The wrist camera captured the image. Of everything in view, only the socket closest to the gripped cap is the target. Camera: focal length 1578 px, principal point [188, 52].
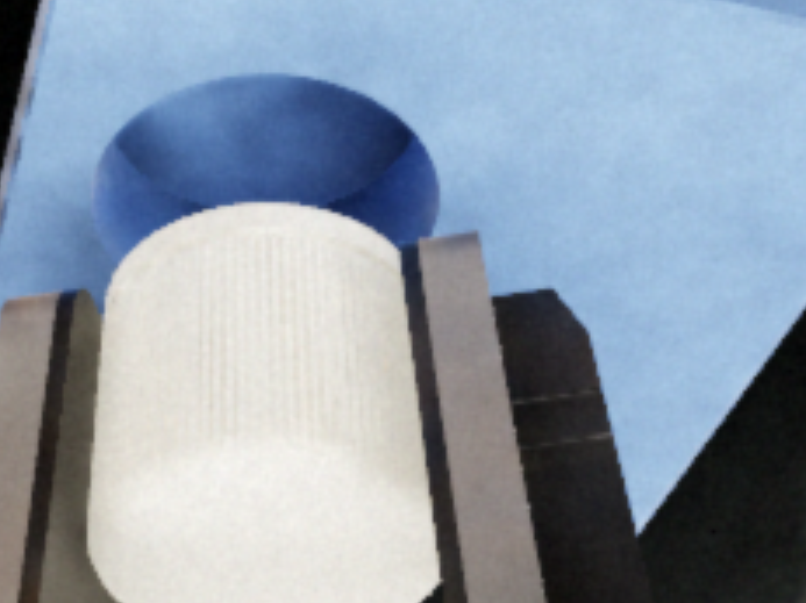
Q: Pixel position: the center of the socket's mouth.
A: [264, 206]

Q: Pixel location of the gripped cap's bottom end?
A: [264, 315]

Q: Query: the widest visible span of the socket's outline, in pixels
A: 348 px

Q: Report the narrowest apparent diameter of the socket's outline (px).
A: 247 px

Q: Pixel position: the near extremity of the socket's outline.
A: [262, 73]

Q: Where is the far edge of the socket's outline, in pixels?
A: [266, 321]

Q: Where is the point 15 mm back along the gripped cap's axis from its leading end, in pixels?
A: [267, 452]

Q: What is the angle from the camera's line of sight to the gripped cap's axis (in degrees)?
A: 49 degrees

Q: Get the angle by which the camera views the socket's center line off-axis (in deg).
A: 45 degrees

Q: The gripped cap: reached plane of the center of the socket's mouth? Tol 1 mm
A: No

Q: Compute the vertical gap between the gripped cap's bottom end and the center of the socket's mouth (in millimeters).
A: 8 mm

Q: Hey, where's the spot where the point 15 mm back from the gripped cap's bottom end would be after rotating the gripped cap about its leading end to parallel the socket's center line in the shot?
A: [266, 452]

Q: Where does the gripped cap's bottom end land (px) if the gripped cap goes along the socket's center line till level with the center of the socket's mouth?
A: [263, 249]

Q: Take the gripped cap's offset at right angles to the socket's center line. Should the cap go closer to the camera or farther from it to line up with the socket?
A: Closer

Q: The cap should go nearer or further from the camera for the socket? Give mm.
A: Nearer, 6 mm.

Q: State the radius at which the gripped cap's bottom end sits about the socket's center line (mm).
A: 6 mm
